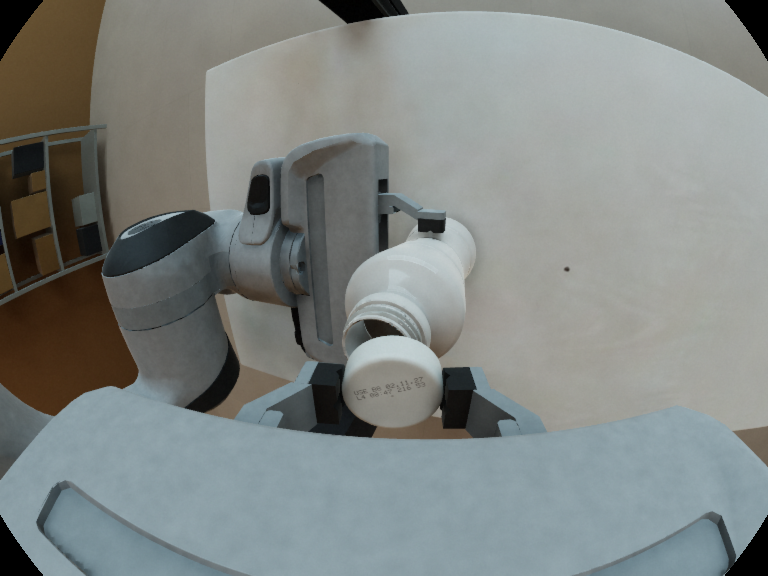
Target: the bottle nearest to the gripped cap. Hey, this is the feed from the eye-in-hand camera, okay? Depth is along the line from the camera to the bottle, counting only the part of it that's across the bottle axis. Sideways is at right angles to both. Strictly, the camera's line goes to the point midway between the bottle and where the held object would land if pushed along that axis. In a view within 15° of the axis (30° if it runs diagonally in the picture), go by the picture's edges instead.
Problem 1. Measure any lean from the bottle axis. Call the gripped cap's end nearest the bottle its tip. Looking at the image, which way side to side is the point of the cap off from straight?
Left
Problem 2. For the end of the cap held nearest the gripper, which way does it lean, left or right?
right
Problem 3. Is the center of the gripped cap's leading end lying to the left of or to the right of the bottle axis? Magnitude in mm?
11 mm right
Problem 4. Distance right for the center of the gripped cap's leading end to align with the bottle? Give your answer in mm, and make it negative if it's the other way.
-11
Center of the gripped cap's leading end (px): (393, 375)
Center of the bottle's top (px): (376, 351)
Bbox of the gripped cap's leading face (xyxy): [345, 335, 441, 408]
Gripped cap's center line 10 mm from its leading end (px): (392, 392)
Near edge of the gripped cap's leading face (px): (414, 338)
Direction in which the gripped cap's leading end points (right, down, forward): [0.06, -0.39, 0.92]
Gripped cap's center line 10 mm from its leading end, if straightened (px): (385, 390)
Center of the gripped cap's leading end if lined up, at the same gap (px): (369, 362)
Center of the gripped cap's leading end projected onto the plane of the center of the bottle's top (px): (399, 363)
